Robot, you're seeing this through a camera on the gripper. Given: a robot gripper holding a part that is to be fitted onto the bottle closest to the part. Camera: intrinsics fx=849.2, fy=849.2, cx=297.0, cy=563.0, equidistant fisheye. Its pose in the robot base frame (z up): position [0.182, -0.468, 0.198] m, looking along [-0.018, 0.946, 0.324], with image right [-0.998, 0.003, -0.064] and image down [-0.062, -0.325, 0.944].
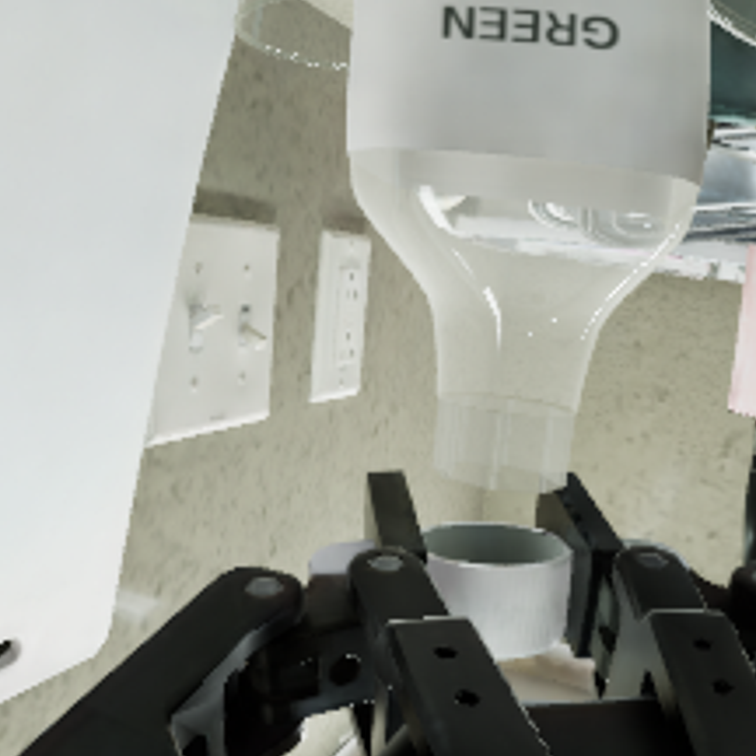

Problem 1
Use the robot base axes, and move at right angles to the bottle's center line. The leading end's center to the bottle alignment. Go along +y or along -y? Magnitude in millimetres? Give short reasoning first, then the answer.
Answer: Move right ≈ -0.1 mm, along [-0.97, -0.25, 0.00]
Move farther from the camera ≈ 6.5 mm, along [-0.25, 0.97, 0.00]
y: -0.1 × -0.25 + 6.5 × 0.97 = 6.3 mm
Answer: +y, 6.3 mm

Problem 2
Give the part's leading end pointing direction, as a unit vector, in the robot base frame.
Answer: [0.07, 0.02, -1.00]

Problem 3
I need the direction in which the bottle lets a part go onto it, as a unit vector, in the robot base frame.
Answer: [0.00, 0.00, -1.00]

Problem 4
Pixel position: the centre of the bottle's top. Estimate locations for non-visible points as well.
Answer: [498, 476]

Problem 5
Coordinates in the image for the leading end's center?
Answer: [490, 542]

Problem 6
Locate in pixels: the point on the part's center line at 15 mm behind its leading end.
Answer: [485, 620]

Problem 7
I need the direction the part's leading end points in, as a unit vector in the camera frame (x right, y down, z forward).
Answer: [-0.01, -0.95, -0.31]

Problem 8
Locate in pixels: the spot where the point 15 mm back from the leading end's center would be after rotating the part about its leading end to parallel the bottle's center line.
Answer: [479, 619]
